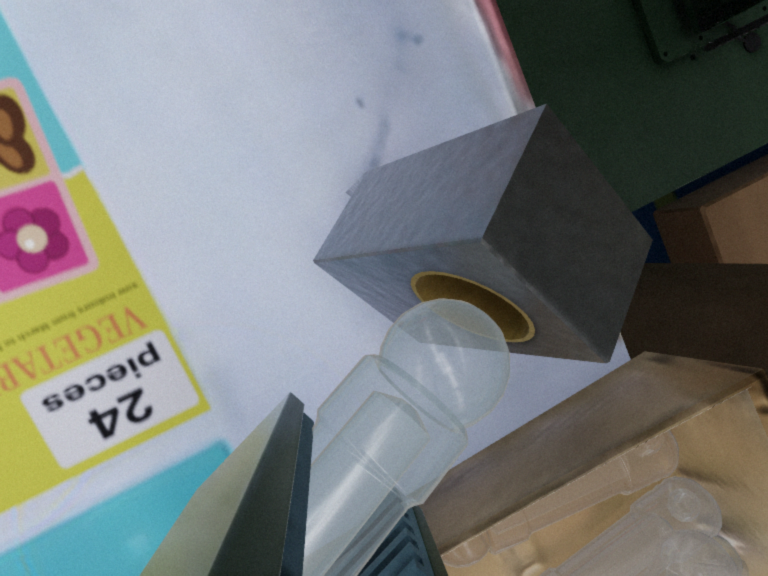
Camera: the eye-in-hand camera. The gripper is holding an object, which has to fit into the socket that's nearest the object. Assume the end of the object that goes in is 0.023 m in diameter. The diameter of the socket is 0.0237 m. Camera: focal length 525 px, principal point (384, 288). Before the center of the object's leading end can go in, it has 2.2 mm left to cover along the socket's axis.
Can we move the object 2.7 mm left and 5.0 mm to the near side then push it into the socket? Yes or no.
No. That move goes the wrong way. Tilt the object's back end 14° right, pivoting on its leading end. Move the object 2.7 mm left and 5.0 mm to the far side. Then slide it straight in.

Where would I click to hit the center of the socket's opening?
(470, 308)

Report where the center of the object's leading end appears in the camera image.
(482, 316)

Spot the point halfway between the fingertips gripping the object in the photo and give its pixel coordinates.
(311, 503)

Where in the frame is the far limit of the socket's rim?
(462, 326)

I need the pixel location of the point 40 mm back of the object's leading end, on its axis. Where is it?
(337, 493)

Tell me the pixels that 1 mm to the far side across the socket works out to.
1.8

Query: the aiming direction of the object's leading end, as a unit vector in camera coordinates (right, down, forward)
[0.65, -0.72, 0.25]

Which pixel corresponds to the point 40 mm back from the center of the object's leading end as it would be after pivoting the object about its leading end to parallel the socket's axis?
(385, 528)

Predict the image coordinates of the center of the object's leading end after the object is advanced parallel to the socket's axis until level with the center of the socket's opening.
(487, 305)
